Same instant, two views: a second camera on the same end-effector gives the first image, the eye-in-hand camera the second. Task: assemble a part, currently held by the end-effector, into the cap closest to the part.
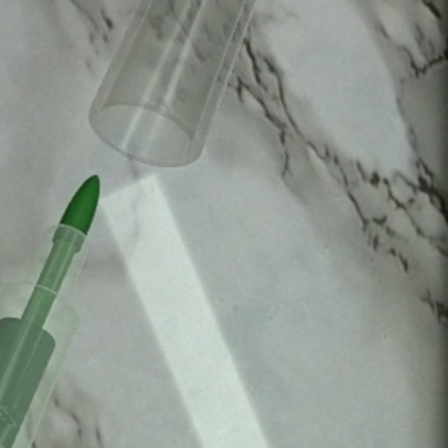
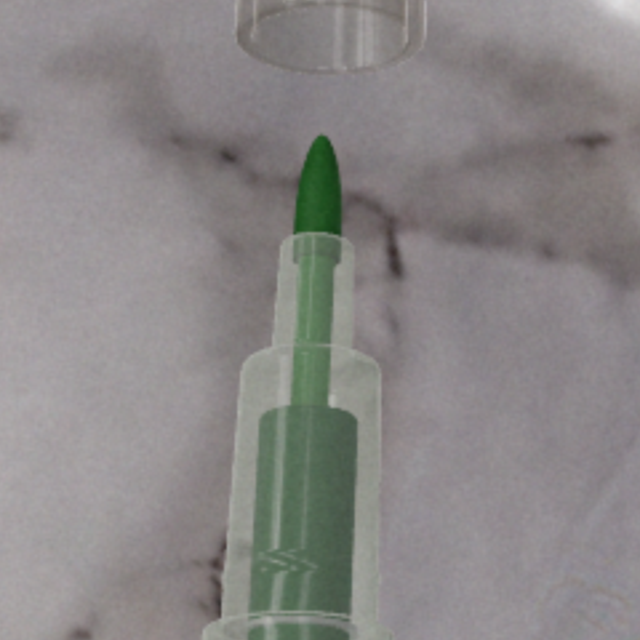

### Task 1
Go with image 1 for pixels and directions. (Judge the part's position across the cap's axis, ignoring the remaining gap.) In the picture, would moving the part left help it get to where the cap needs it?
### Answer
No
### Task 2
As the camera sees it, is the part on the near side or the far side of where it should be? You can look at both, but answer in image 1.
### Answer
the far side
